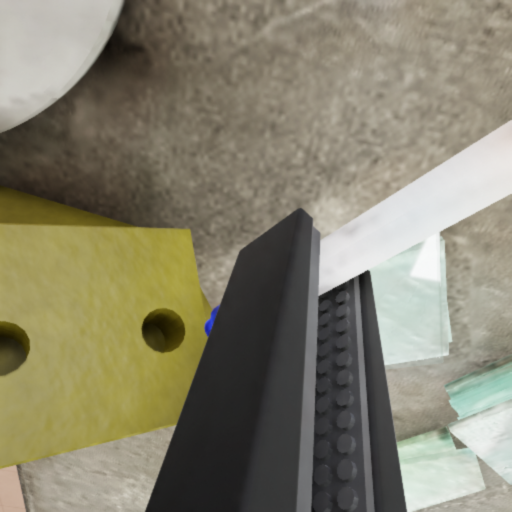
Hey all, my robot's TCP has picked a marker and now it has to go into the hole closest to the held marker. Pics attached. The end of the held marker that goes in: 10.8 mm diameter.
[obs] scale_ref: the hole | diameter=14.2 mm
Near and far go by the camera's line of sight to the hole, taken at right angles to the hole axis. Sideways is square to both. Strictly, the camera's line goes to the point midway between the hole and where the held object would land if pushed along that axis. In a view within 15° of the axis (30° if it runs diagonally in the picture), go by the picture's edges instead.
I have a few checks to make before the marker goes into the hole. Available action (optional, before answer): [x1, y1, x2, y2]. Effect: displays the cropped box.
[80, 230, 250, 400]
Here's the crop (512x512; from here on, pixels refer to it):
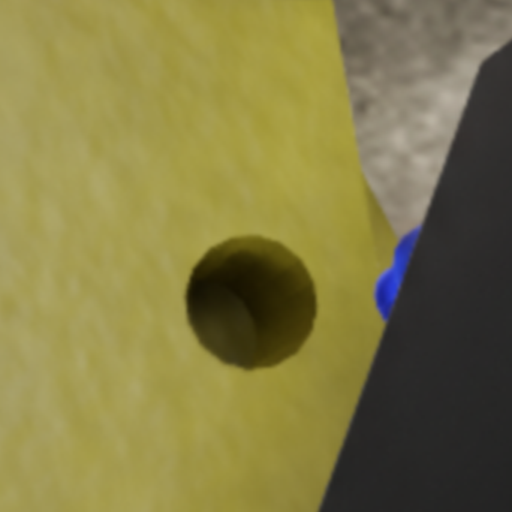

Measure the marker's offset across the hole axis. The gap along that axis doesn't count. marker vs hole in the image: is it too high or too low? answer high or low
low

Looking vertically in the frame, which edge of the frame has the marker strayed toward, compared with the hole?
The bottom edge

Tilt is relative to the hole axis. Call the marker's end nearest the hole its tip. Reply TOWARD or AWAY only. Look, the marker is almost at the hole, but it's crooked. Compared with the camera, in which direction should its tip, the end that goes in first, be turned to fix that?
AWAY

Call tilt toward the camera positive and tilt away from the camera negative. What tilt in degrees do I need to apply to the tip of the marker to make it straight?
-17.6°

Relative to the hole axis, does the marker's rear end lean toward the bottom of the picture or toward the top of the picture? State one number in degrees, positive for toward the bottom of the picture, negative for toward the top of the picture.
-0.4

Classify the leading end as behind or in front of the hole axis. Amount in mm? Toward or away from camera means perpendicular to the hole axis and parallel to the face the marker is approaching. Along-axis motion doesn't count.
4.8 mm behind

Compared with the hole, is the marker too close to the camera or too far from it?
Too far

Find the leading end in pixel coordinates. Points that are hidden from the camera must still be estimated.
[402, 301]

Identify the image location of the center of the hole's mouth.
[253, 301]

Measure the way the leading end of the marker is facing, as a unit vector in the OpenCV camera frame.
[-0.68, 0.47, 0.56]

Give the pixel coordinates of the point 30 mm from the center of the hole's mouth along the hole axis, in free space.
[364, 224]

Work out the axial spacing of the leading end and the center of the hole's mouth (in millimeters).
19.6

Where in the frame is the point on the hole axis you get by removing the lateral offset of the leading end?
[320, 254]

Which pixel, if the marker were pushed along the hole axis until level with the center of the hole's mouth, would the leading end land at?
[326, 341]

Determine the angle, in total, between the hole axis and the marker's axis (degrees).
17.6
